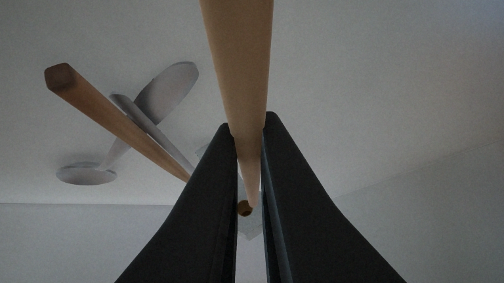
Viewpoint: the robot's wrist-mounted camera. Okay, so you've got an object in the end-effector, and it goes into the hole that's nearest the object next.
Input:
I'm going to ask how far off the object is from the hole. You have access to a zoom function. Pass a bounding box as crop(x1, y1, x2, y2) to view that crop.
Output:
crop(200, 160, 300, 260)
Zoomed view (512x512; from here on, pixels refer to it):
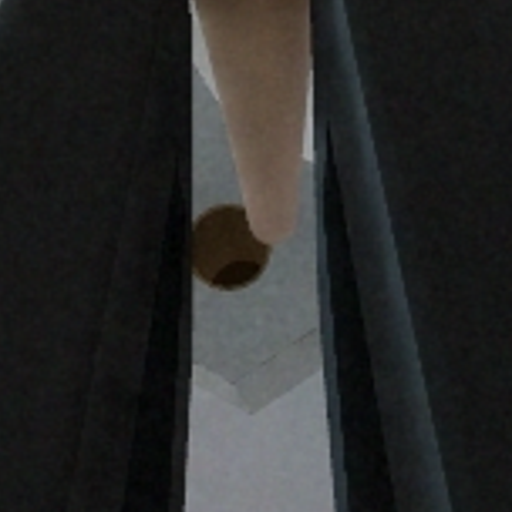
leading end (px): (273, 222)
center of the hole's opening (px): (228, 246)
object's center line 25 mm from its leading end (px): (269, 171)
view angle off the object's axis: 10°
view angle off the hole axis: 9°
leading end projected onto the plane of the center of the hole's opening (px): (276, 246)
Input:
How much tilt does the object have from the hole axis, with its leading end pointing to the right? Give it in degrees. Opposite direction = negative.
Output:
0
